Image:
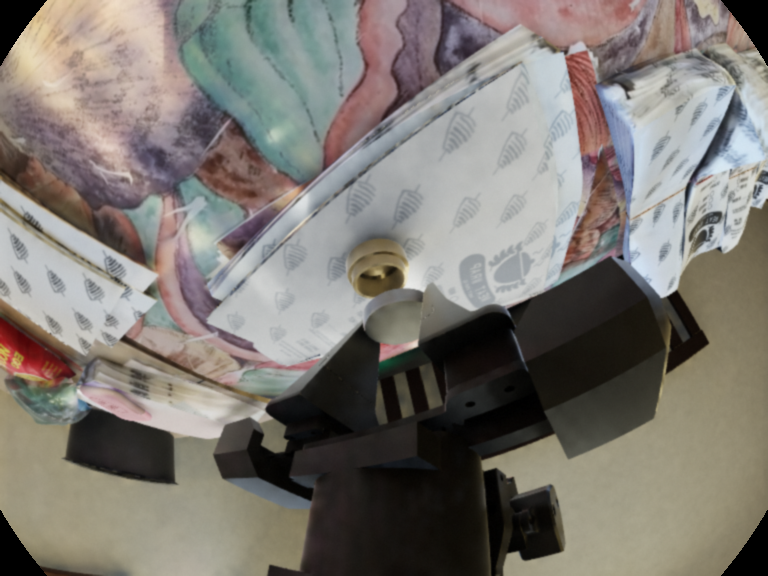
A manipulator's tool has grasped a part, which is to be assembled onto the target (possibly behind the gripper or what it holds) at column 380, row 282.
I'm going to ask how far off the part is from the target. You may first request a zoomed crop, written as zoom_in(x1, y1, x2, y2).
zoom_in(300, 190, 460, 350)
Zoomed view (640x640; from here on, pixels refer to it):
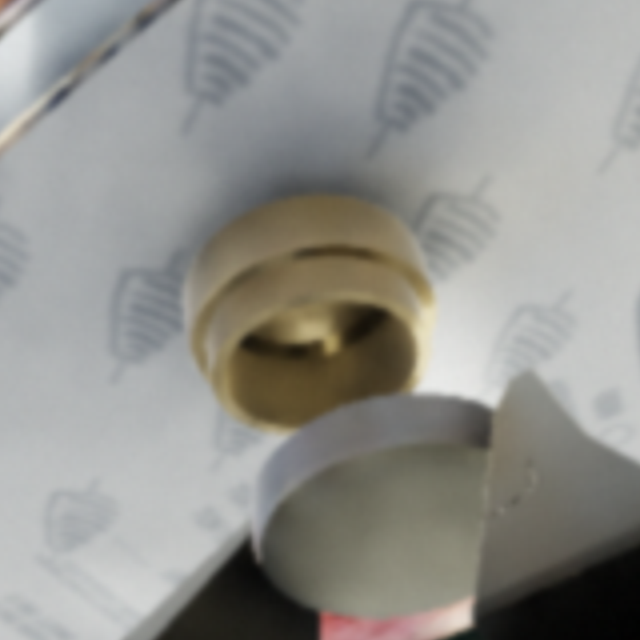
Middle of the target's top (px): [322, 368]
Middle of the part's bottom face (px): [395, 491]
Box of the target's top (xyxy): [210, 290, 431, 436]
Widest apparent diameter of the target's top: 224 px
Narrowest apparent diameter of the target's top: 140 px
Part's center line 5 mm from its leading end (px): [401, 520]
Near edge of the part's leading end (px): [375, 394]
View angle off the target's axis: 52°
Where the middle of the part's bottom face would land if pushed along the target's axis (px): [358, 343]

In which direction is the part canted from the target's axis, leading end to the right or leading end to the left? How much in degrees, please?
Right, 2°

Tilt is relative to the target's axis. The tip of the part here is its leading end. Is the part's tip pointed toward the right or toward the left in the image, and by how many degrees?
Toward the right, 2°

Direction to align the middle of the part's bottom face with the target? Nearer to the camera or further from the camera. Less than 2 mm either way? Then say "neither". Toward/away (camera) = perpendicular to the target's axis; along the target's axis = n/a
Further

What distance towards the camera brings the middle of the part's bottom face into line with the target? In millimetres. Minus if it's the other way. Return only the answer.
-3.8

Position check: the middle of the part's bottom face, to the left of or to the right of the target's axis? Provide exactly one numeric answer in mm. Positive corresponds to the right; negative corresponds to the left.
6.1

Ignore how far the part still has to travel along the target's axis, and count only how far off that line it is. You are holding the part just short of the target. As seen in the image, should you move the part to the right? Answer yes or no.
No

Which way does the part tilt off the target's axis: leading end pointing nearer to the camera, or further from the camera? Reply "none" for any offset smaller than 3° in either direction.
Further
